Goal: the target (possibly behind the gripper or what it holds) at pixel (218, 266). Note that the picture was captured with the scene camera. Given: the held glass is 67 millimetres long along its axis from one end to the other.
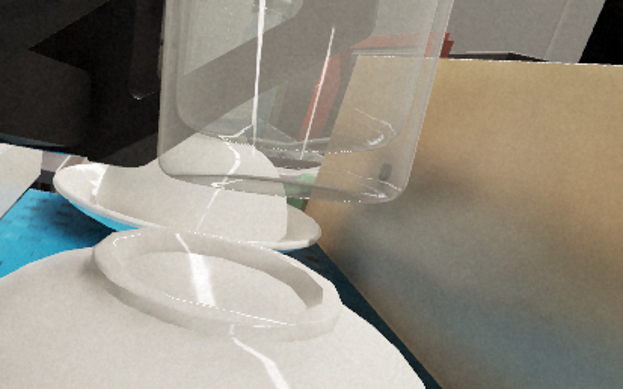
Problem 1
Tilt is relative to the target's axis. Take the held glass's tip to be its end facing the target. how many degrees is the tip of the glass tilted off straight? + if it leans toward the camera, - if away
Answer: +13.2°
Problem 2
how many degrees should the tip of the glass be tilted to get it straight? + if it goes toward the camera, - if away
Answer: -13.2°
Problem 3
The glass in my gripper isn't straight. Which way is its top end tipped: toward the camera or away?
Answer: Away from the camera.
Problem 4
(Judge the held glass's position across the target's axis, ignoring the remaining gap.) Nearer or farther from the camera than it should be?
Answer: nearer
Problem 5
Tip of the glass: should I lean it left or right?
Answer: Left.
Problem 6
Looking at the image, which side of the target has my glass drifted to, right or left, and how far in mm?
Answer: Right, 6.3 mm
